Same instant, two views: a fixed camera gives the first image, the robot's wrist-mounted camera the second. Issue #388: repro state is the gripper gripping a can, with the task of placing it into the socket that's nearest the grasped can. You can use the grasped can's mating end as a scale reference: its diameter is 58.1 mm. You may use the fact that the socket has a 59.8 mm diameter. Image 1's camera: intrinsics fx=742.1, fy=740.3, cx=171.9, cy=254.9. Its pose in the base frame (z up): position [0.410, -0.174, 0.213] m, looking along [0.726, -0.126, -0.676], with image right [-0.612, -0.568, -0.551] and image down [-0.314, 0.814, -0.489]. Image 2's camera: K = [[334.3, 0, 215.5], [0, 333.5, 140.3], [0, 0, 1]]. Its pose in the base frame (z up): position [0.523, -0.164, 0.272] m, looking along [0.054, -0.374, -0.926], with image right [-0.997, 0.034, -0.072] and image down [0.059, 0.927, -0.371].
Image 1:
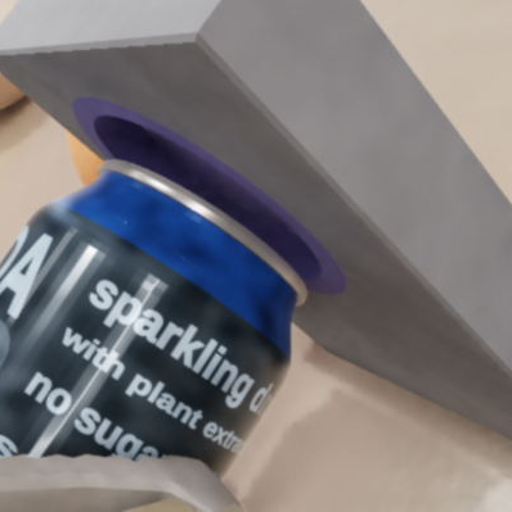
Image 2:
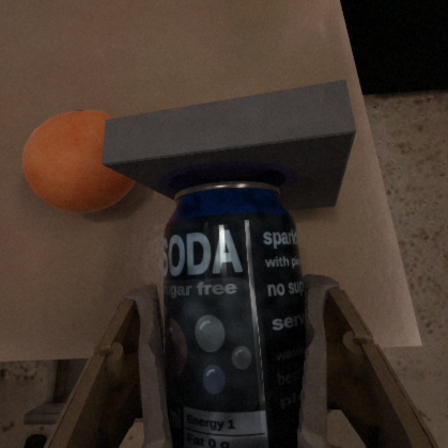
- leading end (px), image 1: [204, 229]
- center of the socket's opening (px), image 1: [204, 202]
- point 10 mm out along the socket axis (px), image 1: [179, 238]
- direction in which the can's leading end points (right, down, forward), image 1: [0.55, -0.83, 0.13]
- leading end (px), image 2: [227, 193]
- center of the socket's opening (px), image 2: [227, 183]
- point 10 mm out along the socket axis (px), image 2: [228, 202]
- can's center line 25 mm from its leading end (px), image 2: [230, 243]
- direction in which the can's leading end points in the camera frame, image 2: [-0.05, -0.93, 0.36]
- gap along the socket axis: 4.4 mm
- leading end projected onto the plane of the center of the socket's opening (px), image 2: [226, 185]
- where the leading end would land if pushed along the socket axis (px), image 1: [215, 213]

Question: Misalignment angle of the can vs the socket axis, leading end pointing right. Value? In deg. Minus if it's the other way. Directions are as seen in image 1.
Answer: -1

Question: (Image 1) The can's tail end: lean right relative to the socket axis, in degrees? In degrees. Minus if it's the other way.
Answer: +1

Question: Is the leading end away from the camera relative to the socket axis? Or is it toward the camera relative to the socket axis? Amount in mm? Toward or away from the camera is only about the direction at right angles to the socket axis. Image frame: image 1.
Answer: 3.9 mm away

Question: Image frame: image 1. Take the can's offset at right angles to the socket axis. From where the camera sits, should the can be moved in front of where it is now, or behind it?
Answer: in front
